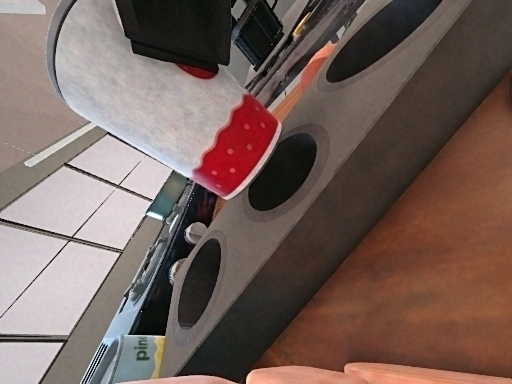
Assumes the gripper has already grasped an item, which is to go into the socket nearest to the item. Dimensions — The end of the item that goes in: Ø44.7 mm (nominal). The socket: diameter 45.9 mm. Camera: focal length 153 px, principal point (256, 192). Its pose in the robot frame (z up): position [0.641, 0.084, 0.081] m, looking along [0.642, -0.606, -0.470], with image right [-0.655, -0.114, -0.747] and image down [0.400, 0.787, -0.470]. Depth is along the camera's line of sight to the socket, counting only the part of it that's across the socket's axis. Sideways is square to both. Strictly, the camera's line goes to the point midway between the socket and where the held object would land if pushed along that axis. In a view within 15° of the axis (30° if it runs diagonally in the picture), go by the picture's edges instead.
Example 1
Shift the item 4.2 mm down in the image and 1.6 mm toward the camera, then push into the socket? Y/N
No. That move goes the wrong way. Swing the item's tail end 6.3° toward the camera, pivoting on its leading end. Shift the item 4.2 mm up in the image and 1.6 mm toward the camera. Then push it straight in.
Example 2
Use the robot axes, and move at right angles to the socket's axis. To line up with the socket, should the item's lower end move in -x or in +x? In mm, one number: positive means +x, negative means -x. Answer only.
-4.4
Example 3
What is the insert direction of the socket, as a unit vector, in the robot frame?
[0.00, 0.00, -1.00]
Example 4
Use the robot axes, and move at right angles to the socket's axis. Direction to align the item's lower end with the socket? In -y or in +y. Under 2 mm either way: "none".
none
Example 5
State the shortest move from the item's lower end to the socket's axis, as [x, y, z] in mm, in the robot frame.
[-4.4, -1.2, 0.0]
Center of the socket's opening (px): (276, 170)
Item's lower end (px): (250, 161)
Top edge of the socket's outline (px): (304, 133)
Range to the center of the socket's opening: 8.1 cm
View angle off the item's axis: 76.0°
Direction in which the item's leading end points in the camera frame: [0.77, 0.52, 0.37]
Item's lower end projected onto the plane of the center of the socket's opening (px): (270, 176)
